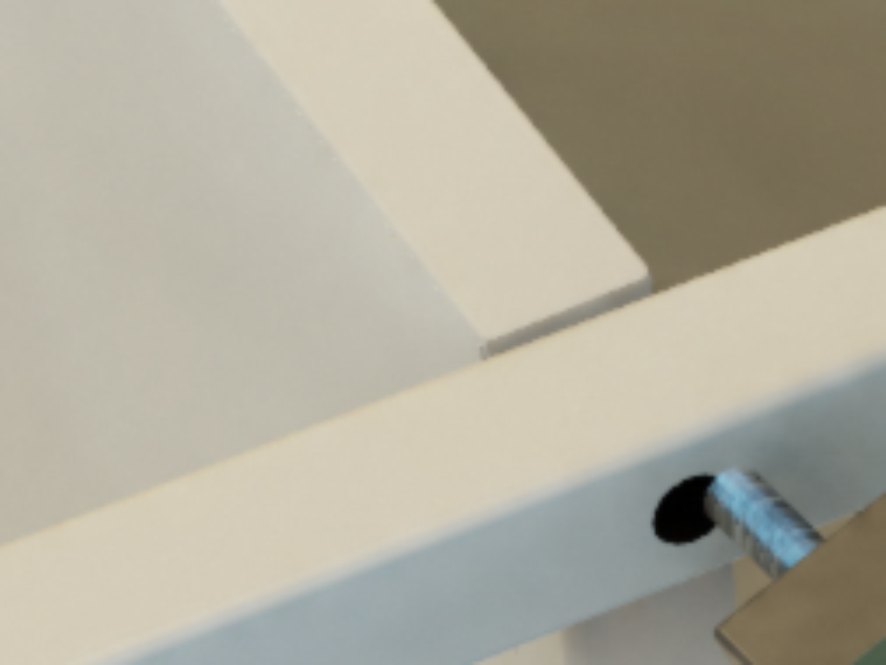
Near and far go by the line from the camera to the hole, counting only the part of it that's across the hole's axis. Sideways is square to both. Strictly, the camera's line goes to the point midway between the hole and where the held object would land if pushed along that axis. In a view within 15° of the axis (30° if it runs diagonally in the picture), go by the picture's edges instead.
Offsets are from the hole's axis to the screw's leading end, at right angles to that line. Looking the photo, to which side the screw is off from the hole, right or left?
Right
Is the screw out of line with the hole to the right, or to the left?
right
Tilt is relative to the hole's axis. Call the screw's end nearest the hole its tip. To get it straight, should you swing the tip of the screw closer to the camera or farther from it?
closer
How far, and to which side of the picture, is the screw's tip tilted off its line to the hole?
4.8° to the left
